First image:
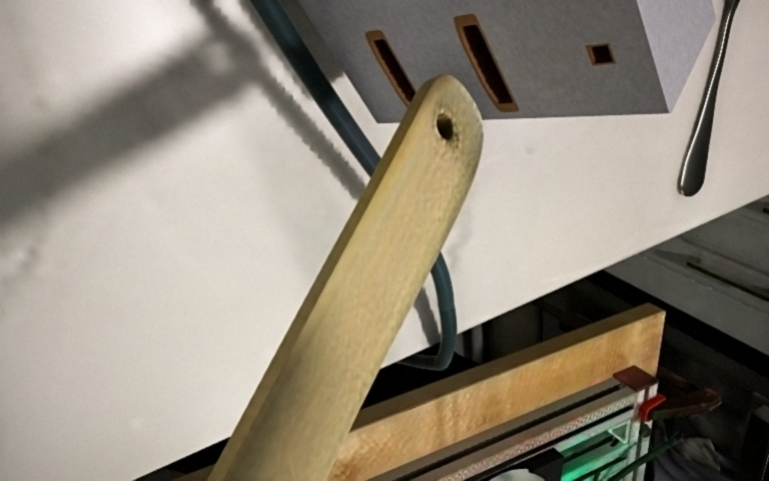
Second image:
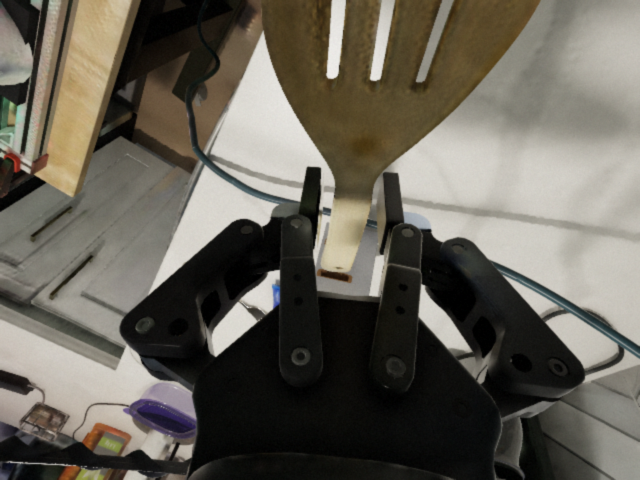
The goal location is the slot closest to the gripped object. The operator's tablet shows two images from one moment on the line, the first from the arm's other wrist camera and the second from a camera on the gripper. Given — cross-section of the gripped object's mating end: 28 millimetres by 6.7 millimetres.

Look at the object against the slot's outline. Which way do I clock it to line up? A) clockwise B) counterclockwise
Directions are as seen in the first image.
A
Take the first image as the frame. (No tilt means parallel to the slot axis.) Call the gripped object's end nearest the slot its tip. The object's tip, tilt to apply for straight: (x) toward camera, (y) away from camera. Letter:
x
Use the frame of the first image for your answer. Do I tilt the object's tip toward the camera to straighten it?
Yes.
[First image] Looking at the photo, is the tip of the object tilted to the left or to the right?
To the left.
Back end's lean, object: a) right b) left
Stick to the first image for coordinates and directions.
a
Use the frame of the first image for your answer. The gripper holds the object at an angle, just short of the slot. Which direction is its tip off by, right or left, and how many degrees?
Left, 5.7 degrees
